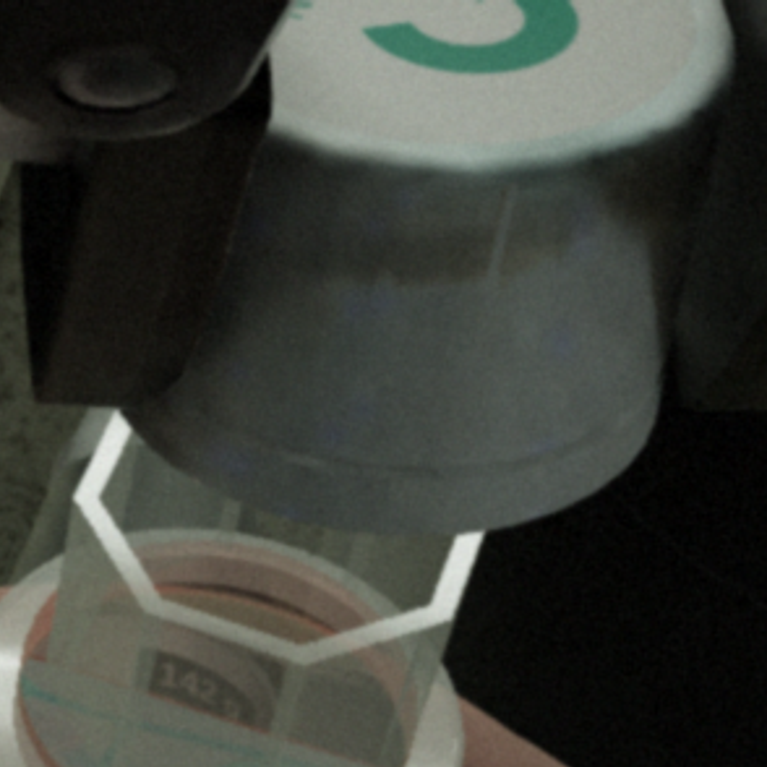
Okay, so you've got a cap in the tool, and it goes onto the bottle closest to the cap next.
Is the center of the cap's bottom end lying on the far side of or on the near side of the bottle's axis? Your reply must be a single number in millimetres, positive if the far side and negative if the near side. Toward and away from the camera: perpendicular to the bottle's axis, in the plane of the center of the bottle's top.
-0.3
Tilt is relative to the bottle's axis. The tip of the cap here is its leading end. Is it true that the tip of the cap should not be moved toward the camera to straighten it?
Yes
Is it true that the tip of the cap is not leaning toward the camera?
No
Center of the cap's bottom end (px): [374, 369]
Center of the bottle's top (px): [285, 502]
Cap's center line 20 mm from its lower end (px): [427, 60]
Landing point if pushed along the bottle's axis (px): [333, 518]
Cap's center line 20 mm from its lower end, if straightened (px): [450, 96]
